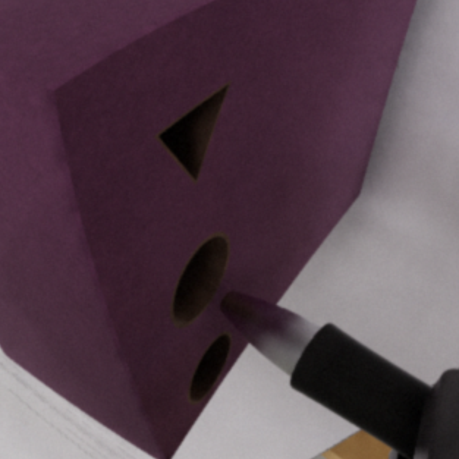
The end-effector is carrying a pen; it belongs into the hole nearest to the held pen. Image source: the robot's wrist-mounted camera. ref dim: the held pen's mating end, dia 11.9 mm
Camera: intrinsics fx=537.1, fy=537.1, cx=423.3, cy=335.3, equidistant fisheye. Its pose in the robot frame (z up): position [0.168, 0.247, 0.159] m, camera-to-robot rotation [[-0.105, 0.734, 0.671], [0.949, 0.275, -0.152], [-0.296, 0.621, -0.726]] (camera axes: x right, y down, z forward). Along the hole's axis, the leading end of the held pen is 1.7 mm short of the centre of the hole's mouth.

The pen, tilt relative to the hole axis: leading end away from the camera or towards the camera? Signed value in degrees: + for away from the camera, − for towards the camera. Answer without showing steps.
3
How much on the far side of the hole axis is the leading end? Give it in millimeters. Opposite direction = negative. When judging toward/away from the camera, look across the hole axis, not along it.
9
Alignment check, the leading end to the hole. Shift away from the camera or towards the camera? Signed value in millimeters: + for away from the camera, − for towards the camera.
-9
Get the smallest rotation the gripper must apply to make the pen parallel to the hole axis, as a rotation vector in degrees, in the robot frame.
[-6, 1, 1]
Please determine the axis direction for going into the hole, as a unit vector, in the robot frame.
[-0.24, -0.97, 0.00]
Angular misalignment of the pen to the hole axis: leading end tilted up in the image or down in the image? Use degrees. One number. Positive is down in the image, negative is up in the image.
-5
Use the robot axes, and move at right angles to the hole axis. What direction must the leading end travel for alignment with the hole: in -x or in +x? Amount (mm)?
7 mm -x
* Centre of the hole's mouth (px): [201, 280]
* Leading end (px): [225, 299]
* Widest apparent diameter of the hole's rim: 96 px
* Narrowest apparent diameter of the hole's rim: 37 px
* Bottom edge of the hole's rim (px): [180, 323]
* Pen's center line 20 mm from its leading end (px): [326, 364]
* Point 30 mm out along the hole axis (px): [381, 372]
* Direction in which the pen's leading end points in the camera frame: [-0.86, -0.52, 0.05]
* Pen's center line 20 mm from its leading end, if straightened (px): [333, 355]
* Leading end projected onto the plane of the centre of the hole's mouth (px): [217, 295]
